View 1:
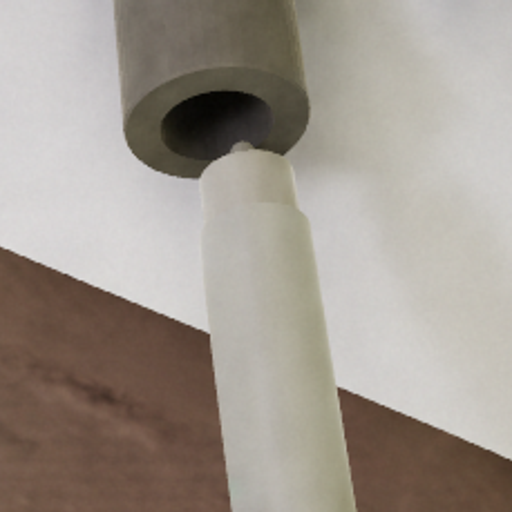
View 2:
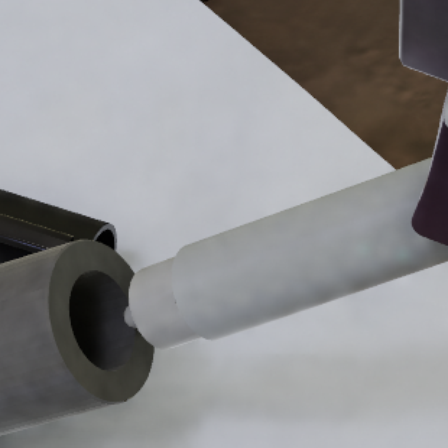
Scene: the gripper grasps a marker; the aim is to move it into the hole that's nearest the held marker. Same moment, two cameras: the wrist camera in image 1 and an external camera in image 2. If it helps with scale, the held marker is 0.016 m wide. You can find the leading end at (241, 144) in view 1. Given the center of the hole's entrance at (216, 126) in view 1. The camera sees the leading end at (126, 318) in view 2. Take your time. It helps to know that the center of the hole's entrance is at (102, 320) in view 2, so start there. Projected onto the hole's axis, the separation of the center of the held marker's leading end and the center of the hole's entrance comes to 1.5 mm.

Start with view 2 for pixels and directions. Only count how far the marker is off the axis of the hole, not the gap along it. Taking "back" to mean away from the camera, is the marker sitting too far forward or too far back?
too far back

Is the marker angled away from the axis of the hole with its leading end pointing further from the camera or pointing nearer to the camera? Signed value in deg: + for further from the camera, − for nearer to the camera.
1

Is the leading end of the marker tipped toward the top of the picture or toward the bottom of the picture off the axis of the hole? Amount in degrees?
2° down

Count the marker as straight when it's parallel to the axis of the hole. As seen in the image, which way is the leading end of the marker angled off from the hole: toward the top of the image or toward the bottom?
bottom

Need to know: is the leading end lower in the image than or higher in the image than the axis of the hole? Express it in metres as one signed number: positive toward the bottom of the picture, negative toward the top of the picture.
0.0008

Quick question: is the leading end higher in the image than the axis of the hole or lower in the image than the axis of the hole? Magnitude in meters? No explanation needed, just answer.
0.0008 m lower

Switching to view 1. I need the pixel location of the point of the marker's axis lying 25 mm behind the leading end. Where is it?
(261, 288)

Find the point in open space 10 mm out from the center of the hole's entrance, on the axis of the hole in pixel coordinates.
(223, 184)

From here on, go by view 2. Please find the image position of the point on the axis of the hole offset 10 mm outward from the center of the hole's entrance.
(150, 306)

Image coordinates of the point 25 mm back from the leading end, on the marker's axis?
(245, 277)

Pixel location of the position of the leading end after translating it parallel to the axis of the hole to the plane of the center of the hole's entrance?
(119, 320)

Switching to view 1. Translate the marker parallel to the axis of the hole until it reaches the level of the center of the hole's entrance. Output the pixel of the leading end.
(240, 135)

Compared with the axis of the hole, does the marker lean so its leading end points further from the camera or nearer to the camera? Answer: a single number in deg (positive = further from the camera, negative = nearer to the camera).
2

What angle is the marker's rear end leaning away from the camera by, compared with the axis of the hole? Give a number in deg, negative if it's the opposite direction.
-2

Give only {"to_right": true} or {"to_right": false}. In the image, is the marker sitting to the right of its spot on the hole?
{"to_right": true}

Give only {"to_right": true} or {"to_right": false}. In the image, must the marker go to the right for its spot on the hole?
{"to_right": false}
